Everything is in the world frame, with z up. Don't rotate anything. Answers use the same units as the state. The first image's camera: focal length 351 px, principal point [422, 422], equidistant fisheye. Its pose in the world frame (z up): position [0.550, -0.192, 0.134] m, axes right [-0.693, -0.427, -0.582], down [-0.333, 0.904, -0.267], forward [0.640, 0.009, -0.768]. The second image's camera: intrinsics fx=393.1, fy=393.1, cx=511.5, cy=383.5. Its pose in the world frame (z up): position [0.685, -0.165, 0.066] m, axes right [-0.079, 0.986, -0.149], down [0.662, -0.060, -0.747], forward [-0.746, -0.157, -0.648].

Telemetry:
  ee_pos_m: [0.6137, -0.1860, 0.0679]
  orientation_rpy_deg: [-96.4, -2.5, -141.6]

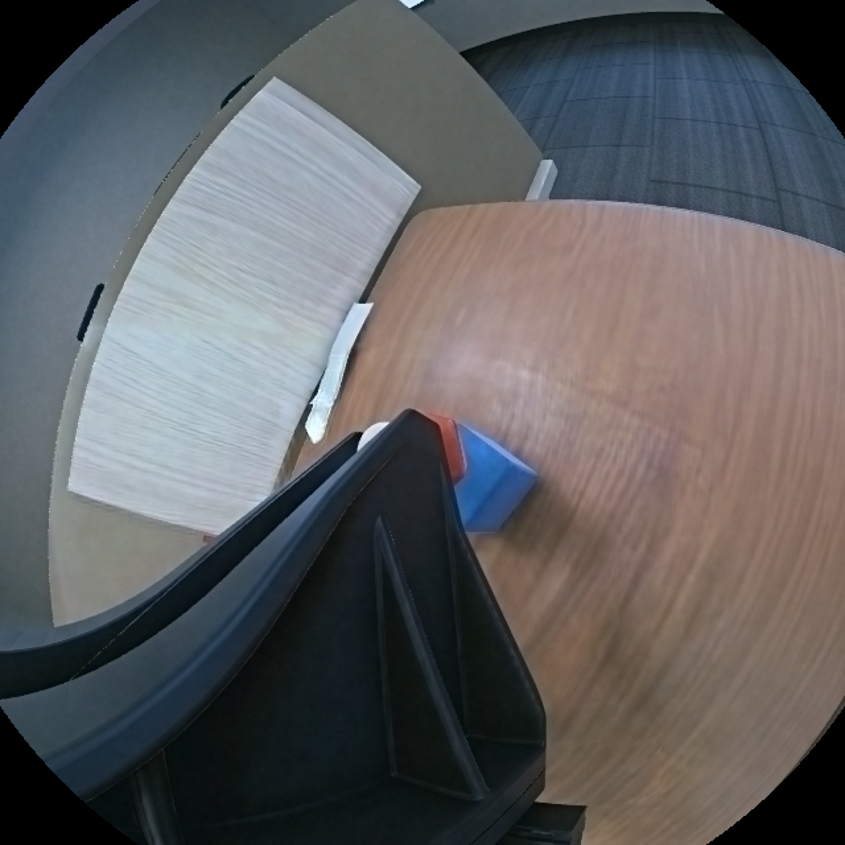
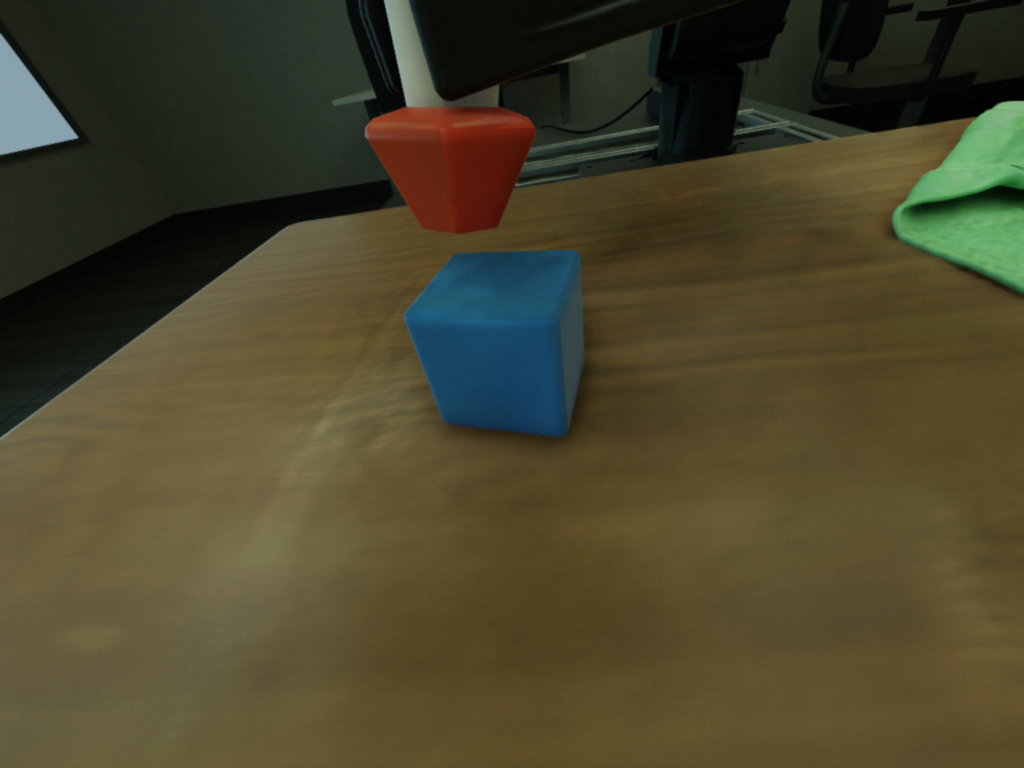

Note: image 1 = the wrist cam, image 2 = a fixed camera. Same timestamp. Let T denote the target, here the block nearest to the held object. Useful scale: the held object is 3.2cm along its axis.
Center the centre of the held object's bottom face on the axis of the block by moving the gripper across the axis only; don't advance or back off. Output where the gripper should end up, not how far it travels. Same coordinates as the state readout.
[0.6144, -0.1815, 0.0679]
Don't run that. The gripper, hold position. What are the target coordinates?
[0.6137, -0.1860, 0.0679]
